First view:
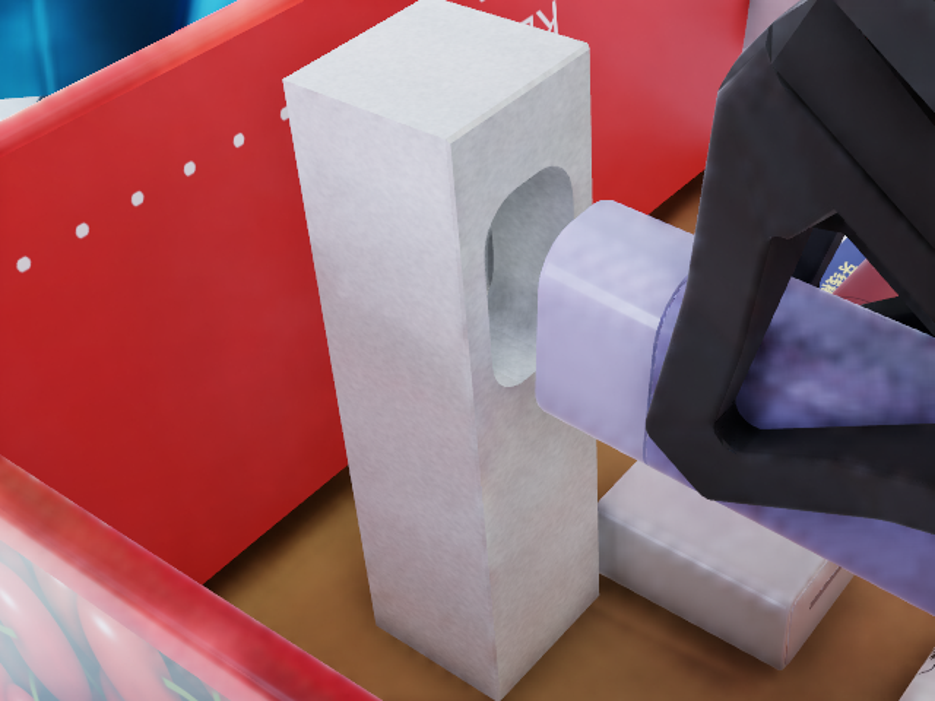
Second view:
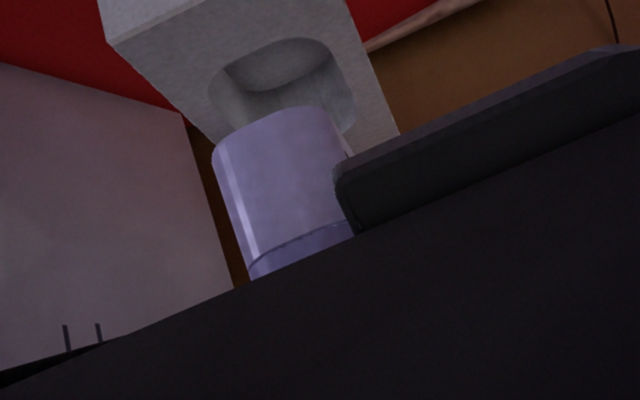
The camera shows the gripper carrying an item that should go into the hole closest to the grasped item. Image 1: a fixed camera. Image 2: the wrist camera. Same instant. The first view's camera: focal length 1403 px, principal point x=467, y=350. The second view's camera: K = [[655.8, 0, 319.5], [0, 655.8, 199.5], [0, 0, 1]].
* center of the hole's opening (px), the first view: x=532, y=279
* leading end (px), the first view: x=574, y=307
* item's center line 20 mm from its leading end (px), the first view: x=685, y=360
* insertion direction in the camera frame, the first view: [-0.77, -0.36, 0.53]
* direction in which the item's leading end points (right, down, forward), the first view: [-0.79, -0.40, 0.47]
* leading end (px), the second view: x=288, y=157
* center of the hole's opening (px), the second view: x=289, y=105
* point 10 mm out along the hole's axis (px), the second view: x=305, y=150
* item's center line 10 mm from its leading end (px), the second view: x=307, y=206
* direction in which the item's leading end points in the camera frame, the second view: [-0.34, -0.87, 0.34]
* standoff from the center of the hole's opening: 10.5 mm
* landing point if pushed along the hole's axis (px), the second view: x=272, y=109
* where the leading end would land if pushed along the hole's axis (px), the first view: x=520, y=284
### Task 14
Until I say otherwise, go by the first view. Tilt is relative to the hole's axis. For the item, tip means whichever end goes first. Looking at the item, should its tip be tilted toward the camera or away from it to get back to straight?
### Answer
away
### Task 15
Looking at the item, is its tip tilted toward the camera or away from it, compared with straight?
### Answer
toward
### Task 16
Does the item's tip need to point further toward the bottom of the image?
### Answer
Yes
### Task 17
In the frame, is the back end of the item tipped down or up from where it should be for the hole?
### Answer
down
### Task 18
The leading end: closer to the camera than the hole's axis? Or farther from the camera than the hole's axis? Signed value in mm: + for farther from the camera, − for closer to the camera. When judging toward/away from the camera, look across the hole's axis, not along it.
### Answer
-3.1
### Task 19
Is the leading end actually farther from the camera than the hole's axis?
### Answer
no
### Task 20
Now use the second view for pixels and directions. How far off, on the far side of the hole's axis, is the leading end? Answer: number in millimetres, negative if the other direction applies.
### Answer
-0.5
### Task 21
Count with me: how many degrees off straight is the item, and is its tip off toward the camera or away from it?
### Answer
4 degrees, toward the camera.
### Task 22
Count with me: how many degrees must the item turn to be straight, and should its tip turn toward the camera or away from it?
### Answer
4 degrees, away from the camera.
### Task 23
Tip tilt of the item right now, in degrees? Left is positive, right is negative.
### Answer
+2°
